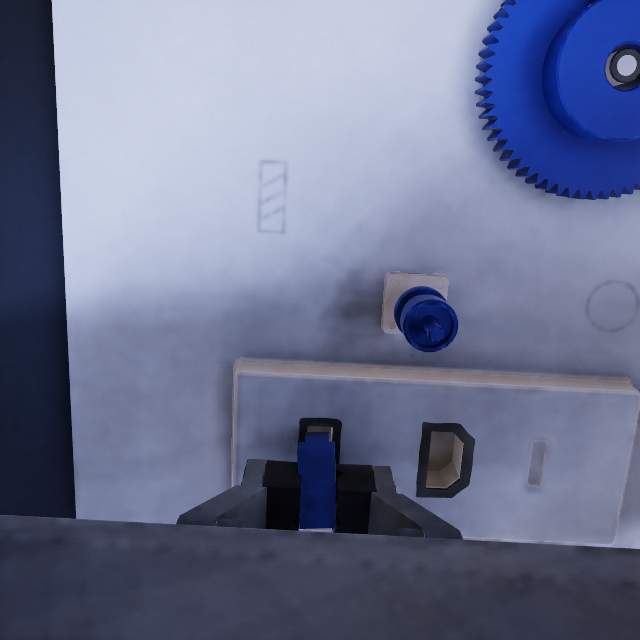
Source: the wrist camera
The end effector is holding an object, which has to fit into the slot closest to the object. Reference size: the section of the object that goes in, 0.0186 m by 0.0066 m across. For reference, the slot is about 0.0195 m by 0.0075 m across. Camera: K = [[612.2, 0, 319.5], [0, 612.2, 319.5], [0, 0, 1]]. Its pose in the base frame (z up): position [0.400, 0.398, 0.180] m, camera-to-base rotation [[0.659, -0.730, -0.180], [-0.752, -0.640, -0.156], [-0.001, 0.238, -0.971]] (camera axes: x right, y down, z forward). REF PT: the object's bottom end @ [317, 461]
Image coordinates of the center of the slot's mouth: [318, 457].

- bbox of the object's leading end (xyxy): [305, 431, 330, 490]
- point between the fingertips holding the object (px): [317, 484]
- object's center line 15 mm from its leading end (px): [317, 488]
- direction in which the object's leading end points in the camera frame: [0.00, -0.25, 0.97]
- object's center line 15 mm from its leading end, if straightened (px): [317, 488]
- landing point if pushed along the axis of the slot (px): [318, 454]
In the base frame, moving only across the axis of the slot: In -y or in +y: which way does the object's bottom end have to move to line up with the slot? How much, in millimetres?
0.6 mm -y
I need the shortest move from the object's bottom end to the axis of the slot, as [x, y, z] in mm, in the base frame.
[-0.4, -0.6, 0.0]
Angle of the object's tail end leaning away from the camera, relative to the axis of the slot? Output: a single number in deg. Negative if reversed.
1
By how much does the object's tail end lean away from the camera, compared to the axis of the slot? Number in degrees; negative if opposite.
1
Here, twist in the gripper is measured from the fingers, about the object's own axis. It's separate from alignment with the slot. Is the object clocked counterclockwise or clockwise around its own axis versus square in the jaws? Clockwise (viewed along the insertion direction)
counterclockwise
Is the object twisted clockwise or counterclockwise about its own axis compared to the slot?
counterclockwise
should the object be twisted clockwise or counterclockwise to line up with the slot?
clockwise
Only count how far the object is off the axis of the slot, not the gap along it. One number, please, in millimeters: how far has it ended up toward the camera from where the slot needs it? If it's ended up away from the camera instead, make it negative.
+0.7 mm
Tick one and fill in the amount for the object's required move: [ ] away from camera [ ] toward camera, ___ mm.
Away from camera, 0.7 mm
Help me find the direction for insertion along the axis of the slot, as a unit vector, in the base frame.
[0.00, 0.00, -1.00]
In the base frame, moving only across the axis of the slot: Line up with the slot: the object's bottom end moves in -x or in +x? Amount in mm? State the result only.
0.4 mm -x
